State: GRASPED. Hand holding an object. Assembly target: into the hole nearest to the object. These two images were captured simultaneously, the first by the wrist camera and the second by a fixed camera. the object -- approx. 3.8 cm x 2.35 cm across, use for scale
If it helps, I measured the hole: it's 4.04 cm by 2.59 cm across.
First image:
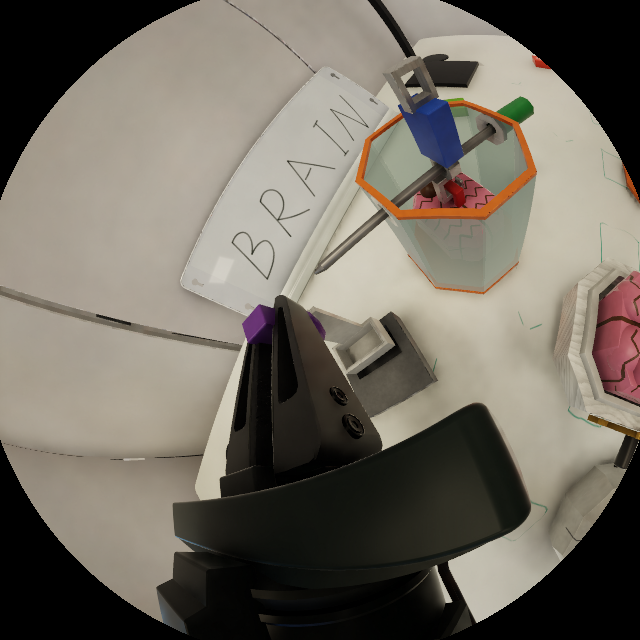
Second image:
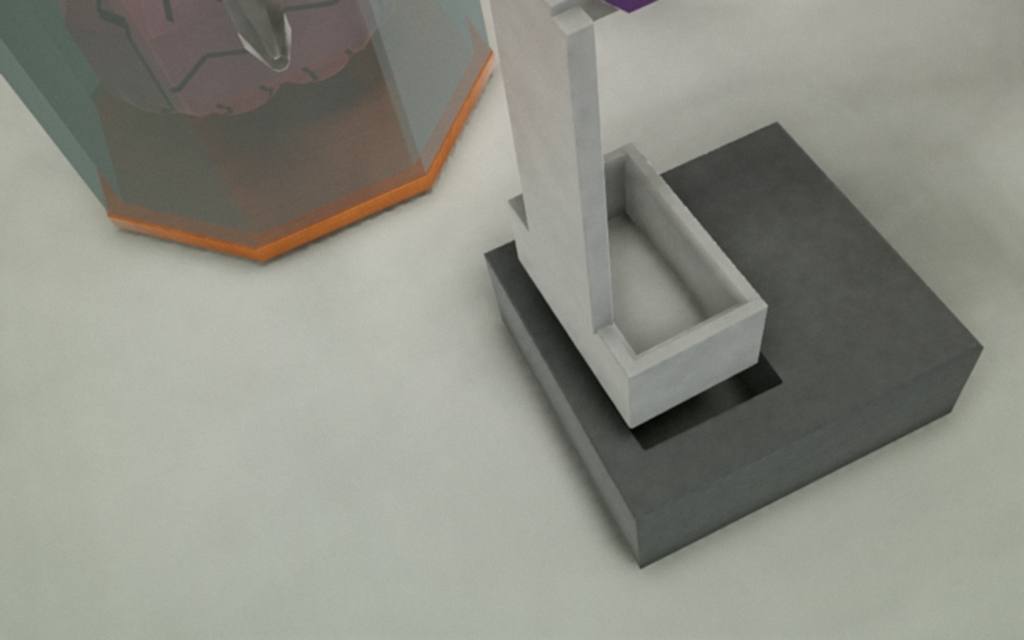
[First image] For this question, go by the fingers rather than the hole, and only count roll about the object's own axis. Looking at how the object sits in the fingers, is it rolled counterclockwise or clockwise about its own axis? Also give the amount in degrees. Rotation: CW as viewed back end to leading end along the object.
Counterclockwise, 1°
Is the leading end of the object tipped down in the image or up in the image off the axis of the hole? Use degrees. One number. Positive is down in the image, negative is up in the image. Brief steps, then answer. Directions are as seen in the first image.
Leading end at [367, 347]
50 mm back along its center line: [330, 340]
If it were straight, that would be at [331, 338]
The difference has a component of 2.0 px down in the image
At about 1.73 px/mm, that's 2.0 / 1.73 = 1.2 mm
Its back end leans asin(1.2 / 50) = 1° that way, so its leading end points up in the image
Answer: -1
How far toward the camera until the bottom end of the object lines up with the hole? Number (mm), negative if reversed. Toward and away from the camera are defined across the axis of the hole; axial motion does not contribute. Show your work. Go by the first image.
The first image: leading end at [367, 347], hole at [372, 352]
The second image: leading end at [632, 308], hole at [651, 324]
Let g be the gap along the axis, d the offset away from the first image's camera, and s the offset downward in the first image
s ≈ -2.5 mm
In the first image it looks 4.4 mm out along the axis: 0.41 g + 0.91 d + 0.02 s = 4.4
In the second image it looks 2.8 mm out along the axis: 0.54 g - 0.8 d - 0.27 s = 2.8
Solving: g = 6.7 mm, d = 1.9 mm
Answer: 1.9
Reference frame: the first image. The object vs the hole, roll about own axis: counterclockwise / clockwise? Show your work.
Across its leading end, its midline runs from [349, 361] to [387, 332]
Matched to the hole, that would run from [348, 360] to [387, 333]
So it's rolled about 2° counterclockwise
Answer: Counterclockwise
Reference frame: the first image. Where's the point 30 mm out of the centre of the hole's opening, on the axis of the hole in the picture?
[354, 348]
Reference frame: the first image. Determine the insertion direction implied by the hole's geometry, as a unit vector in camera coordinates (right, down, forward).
[0.59, 0.21, 0.78]
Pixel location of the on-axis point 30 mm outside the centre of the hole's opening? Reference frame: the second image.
[646, 212]
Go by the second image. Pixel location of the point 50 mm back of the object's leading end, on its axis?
[625, 80]
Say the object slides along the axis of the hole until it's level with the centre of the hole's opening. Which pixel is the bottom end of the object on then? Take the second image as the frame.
[633, 329]
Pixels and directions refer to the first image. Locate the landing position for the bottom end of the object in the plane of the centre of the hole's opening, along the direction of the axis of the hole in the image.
[371, 348]
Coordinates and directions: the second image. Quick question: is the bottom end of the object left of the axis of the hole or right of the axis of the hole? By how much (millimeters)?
Left, 3.0 mm
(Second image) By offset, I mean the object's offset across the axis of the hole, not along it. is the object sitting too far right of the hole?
no
